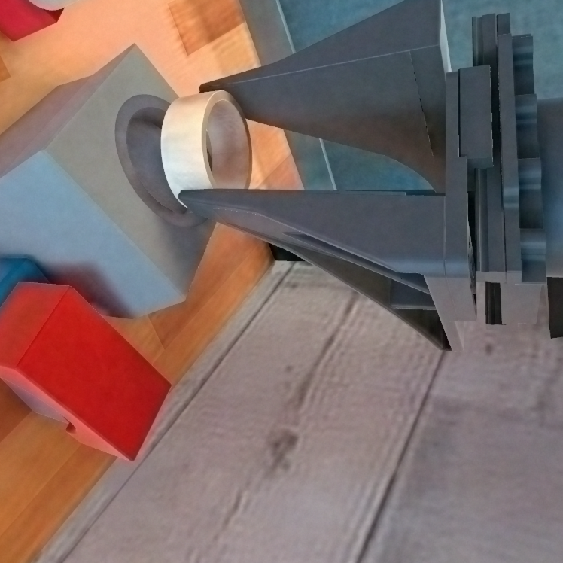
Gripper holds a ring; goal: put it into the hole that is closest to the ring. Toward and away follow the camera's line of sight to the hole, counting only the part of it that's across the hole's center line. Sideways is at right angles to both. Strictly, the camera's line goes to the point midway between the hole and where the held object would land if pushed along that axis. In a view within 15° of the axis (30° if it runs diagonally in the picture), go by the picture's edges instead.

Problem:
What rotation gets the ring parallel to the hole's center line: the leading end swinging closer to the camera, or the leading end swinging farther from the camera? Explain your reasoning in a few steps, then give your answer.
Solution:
Leading end at [190, 153]
10 mm back along its center line: [216, 150]
If it were straight, that would be at [212, 141]
The difference has a component of 0.7 px farther from the camera
At about 1.53 px/mm, that's 0.7 / 1.53 = 0.5 mm
Its rear end leans asin(0.5 / 10) = 3° that way, so its leading end points closer to the camera
=> farther
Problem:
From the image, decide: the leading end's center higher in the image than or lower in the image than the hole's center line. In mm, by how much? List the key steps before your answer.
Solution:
Leading end at [190, 153], hole at [170, 159]
Gap along the axis ≈ 9.5 mm
Pushed straight in, it lands at [171, 164]
Its miss has a component of 4.7 px down in the image
Scale that way ≈ 2.78 px/mm
Offset = 4.7 / 2.78 = 1.7 mm
=> lower, 1.7 mm
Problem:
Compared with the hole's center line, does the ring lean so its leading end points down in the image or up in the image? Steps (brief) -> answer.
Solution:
Leading end at [190, 153]
10 mm back along its center line: [216, 150]
If it were straight, that would be at [212, 141]
The difference has a component of 9.7 px down in the image
At about 2.93 px/mm, that's 9.7 / 2.93 = 3.3 mm
Its rear end leans asin(3.3 / 10) = 19° that way, so its leading end points up in the image
=> up
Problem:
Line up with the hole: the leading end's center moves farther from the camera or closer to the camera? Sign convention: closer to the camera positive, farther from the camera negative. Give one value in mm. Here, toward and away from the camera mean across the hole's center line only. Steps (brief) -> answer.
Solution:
Leading end at [190, 153], hole at [170, 159]
Gap along the axis ≈ 9.5 mm
Pushed straight in, it lands at [171, 164]
Its miss has a component of 1.2 px closer to the camera
Scale that way ≈ 1.62 px/mm
Offset = 1.2 / 1.62 = 0.7 mm
=> -0.7
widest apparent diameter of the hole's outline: 116 px
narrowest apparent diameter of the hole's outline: 67 px
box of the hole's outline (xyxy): [126, 107, 208, 213]
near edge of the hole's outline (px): [137, 177]
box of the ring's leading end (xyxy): [160, 96, 216, 209]
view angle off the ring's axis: 61°
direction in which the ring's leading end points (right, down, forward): [-0.87, 0.07, 0.49]
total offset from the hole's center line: 1.8 mm
